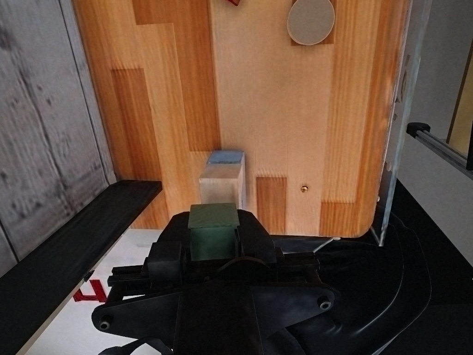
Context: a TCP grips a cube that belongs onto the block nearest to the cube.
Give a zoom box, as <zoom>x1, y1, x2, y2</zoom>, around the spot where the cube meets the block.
<zoom>150, 130, 280, 260</zoom>
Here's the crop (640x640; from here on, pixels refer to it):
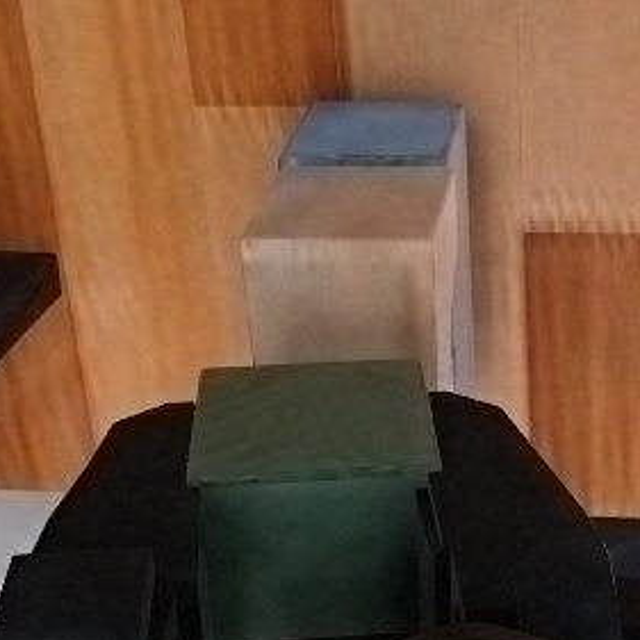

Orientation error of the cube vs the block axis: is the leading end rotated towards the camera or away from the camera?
Away

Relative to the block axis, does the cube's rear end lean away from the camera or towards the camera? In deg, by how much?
Towards, 8.6 degrees

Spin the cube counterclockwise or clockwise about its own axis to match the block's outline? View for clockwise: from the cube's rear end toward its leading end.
Counterclockwise

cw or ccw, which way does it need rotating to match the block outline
ccw

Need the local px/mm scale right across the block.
6.6

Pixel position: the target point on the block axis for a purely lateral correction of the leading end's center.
[296, 449]

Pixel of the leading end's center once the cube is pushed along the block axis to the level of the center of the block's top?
[358, 346]

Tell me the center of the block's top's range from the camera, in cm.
21.9 cm

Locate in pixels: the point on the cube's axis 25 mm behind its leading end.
[319, 570]

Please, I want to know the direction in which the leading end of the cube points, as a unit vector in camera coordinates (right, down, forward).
[-0.09, -0.35, 0.93]

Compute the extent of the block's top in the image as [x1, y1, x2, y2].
[235, 238, 442, 426]

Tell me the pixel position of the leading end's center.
[315, 463]

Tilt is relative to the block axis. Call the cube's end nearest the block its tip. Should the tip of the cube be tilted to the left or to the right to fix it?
The tip should be tilted to the right.

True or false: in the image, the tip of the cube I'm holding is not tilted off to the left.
False

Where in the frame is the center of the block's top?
[341, 334]

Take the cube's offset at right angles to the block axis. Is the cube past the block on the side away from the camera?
Yes

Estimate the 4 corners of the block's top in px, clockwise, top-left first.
[235, 238], [432, 240], [442, 426], [256, 420]

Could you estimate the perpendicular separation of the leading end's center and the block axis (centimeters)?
0.3 cm

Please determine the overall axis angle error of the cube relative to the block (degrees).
13.6 degrees
